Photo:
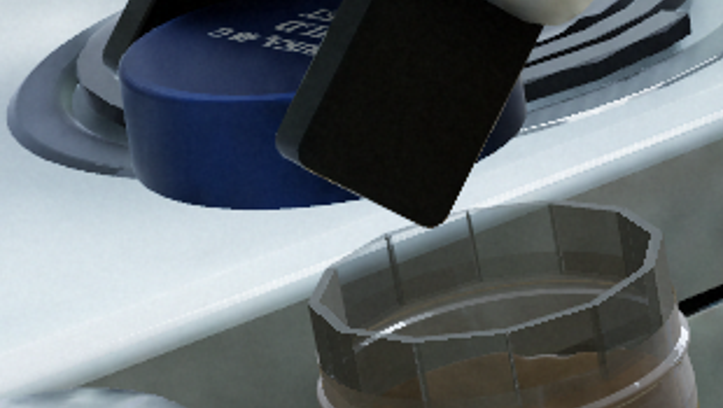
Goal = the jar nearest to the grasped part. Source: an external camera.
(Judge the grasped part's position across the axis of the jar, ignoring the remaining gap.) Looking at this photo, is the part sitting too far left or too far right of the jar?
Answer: It's sitting too far left.
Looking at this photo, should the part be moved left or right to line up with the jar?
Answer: It should be moved right.
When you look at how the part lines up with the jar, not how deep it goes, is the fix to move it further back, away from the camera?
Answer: No
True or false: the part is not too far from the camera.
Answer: False
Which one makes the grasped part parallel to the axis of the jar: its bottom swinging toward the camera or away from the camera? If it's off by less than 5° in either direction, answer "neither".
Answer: neither
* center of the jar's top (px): x=485, y=267
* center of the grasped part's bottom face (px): x=330, y=137
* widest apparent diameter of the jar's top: 358 px
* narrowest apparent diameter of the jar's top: 128 px
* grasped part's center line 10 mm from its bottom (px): x=318, y=60
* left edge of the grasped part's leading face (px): x=132, y=167
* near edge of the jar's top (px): x=502, y=333
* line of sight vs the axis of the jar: 69°
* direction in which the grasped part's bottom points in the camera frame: [0.12, 0.93, 0.34]
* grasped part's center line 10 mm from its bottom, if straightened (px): x=315, y=60
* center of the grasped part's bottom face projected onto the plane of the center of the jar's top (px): x=349, y=232
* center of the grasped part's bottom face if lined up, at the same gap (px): x=467, y=167
